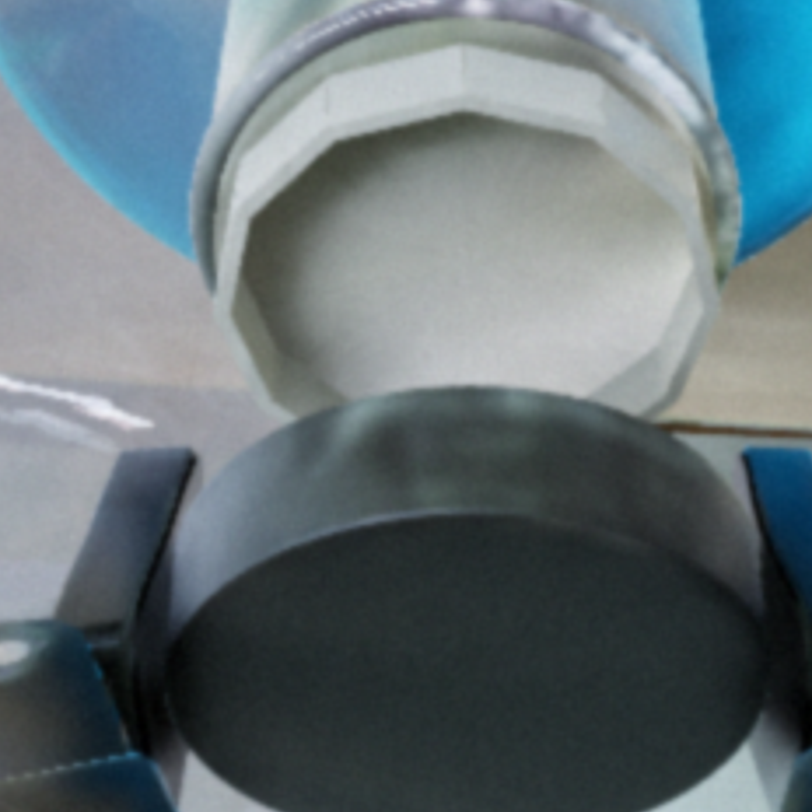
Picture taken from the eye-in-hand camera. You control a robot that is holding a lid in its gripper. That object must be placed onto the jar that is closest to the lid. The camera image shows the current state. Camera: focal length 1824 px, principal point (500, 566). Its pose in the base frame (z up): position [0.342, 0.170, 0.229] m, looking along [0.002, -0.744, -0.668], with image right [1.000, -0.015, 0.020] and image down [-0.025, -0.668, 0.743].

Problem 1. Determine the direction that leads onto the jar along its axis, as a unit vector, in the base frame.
[0.00, 0.00, -1.00]

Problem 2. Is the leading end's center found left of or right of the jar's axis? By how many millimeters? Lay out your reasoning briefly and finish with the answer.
Leading end at (467, 583), jar at (467, 312)
Gap along the axis ≈ 18.9 mm
Pushed straight on, it lands at (465, 430)
Its miss has a component of 2.7 px left
Scale that way ≈ 11.1 px/mm
Offset = 2.7 / 11.1 = 0.2 mm
Final answer: Left, 0.2 mm

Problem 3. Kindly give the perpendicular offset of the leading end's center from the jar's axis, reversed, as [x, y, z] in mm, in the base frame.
[0.5, 14.2, 0.0]

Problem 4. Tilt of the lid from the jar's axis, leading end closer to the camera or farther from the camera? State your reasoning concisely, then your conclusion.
If it were straight, the lid would be seen about 49° from end-on
It's seen about 53° from end-on
Its back end leans 53 - 49 = 4° farther from the camera, so its leading end points closer to the camera
Final answer: Closer

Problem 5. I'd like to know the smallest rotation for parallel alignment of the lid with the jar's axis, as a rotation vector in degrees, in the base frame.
[-4, 0, 0]

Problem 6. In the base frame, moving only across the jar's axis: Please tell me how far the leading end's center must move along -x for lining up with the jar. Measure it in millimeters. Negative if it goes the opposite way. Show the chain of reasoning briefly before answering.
Move right ≈ 0.2 mm, along [1.00, -0.02, 0.00]
Move farther from the camera ≈ -14.2 mm, along [-0.02, -1.00, 0.00]
x: 0.2 × 1.0 + -14.2 × -0.02 = 0.5 mm
Final answer: -0.5

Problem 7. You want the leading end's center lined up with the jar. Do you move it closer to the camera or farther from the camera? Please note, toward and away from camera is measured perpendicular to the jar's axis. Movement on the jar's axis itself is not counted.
Closer

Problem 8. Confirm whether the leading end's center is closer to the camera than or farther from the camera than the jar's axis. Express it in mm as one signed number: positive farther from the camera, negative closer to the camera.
14.2
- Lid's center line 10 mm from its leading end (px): (469, 679)
